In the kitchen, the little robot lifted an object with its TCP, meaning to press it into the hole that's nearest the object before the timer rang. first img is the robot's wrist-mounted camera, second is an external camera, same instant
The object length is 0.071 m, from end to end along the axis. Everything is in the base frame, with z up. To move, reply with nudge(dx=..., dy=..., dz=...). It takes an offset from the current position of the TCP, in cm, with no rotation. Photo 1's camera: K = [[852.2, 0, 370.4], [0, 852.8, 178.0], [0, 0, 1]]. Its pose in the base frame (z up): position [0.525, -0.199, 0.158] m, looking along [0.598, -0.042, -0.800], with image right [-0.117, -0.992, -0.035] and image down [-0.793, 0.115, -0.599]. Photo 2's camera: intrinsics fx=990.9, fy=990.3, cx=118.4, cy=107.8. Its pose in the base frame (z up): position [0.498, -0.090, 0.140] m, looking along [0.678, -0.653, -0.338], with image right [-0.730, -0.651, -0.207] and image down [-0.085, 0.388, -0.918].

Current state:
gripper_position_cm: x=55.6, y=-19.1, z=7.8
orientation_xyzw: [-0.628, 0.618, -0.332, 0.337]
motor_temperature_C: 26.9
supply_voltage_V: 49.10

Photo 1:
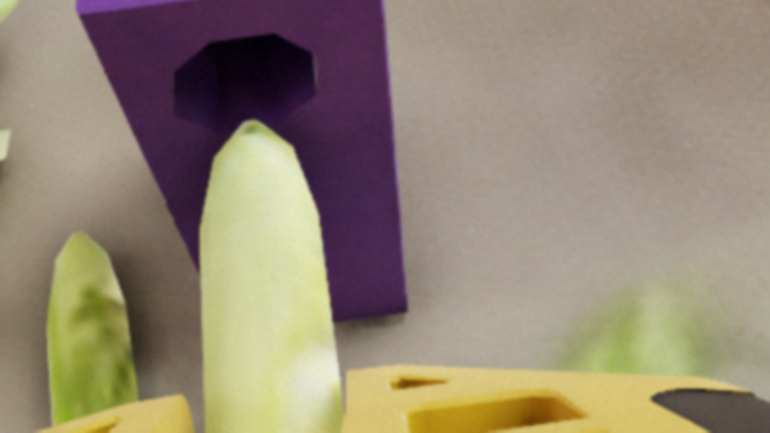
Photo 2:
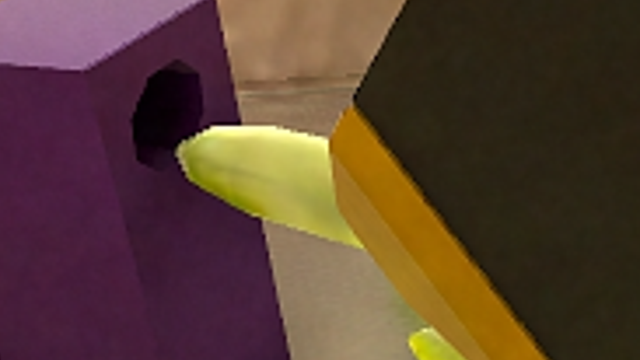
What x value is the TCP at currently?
55.6
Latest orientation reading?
[-0.628, 0.618, -0.332, 0.337]
